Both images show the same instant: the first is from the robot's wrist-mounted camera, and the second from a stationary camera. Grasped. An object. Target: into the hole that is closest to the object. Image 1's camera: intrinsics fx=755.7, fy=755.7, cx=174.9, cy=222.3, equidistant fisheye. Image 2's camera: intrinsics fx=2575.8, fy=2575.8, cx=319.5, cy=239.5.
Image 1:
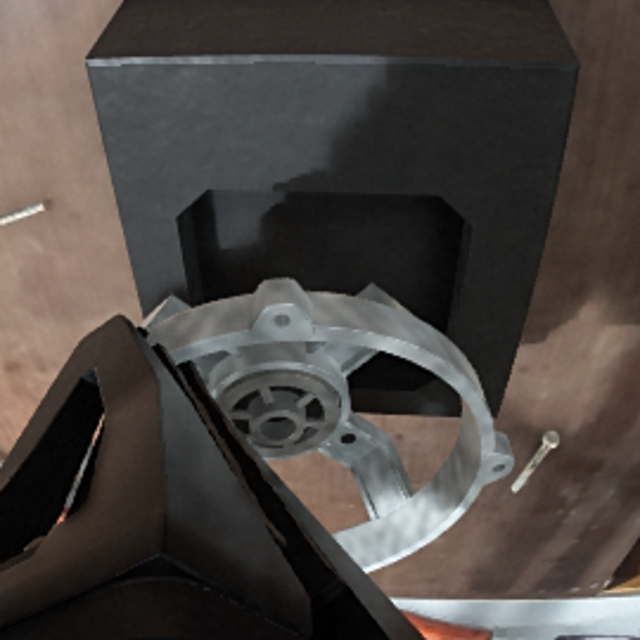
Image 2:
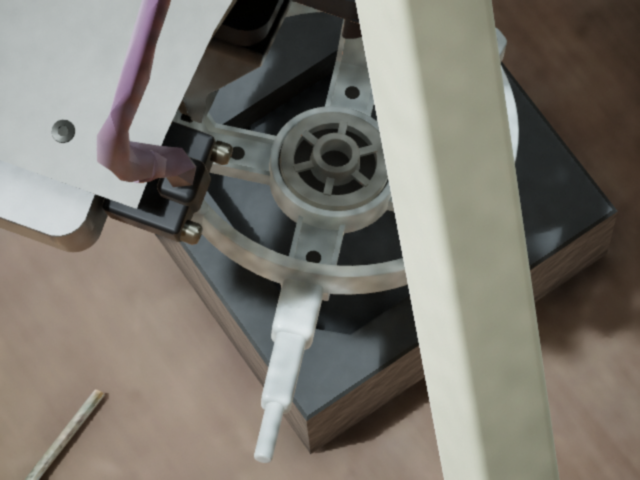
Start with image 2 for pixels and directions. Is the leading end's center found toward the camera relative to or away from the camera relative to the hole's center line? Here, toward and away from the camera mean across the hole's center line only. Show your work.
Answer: Image 2: leading end at (332, 178), hole at (356, 181)
Image 1: leading end at (274, 386), hole at (323, 302)
Let g be the gap along the axis, d the offset away from image 2's camera, and s the offset to the right in image 2
s ≈ -6.2 mm
In image 2 it looks 1.0 mm out along the axis: 0.34 g + 0.94 d + 0.01 s = 1.0
In image 1 it looks 20.4 mm out along the axis: 0.72 g - 0.61 d + 0.33 s = 20.4
Solving: g = 24.6 mm, d = -7.8 mm
Final answer: Toward

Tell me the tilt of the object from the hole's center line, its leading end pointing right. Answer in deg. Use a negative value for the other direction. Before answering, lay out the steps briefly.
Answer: Leading end at (332, 178)
20 mm back along its center line: (338, 137)
If it were straight, that would be at (330, 151)
The difference has a component of 8.4 px right
At about 4.01 px/mm, that's 8.4 / 4.01 = 2.1 mm
Its tail end leans asin(2.1 / 20) = 6° that way, so its leading end points left
Final answer: -6

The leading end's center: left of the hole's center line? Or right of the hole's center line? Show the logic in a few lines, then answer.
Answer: Leading end at (332, 178), hole at (356, 181)
Gap along the axis ≈ 24.6 mm
Pushed straight in, it lands at (334, 210)
Its miss has a component of 23.2 px left
Scale that way ≈ 3.76 px/mm
Offset = 23.2 / 3.76 = 6.2 mm
Final answer: Left

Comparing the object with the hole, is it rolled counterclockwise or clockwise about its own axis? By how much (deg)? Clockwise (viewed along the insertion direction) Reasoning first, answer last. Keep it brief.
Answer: Across its leading end, its midline runs from (236, 230) to (426, 128)
Matched to the hole, that would run from (237, 232) to (424, 126)
So it's rolled about 1° clockwise
Final answer: Clockwise, 1 degree

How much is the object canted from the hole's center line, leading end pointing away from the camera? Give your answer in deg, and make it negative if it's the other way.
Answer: -10
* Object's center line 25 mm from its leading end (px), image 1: (281, 472)
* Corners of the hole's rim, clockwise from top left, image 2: (179, 152), (387, 17), (535, 210), (323, 352)
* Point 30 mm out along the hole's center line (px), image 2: (354, 141)
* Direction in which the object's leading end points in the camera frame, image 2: [-0.07, 0.48, 0.87]
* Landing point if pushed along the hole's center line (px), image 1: (286, 309)

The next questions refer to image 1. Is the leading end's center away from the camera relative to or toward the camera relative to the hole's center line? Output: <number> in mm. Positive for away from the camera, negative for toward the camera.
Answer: 4.2

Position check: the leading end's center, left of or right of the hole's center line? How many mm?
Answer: Left, 9.0 mm

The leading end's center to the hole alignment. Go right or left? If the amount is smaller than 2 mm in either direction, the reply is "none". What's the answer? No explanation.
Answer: Right
